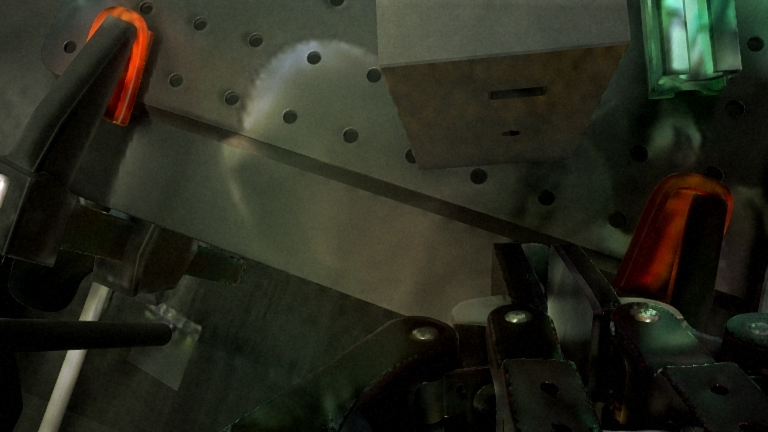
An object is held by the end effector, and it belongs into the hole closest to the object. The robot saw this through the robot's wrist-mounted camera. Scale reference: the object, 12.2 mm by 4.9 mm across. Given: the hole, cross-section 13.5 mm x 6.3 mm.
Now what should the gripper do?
Tilt the object's tail end 3 degrees farther from the camera, pivoting on its leading end. Turn it 12 degrees counterclockwise, as seen from its tail end. Move the object 10 mm closer to the camera. Then push it straight in.

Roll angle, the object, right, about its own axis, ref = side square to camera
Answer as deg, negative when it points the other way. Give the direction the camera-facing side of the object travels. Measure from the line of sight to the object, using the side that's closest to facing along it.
16
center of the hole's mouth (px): (517, 93)
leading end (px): (528, 244)
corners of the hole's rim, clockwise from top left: (490, 91), (545, 86), (542, 95), (490, 99)
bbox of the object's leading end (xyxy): [506, 242, 550, 246]
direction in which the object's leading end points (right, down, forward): [-0.02, -0.97, 0.23]
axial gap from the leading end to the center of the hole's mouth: 38 mm
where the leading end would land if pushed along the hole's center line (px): (517, 106)
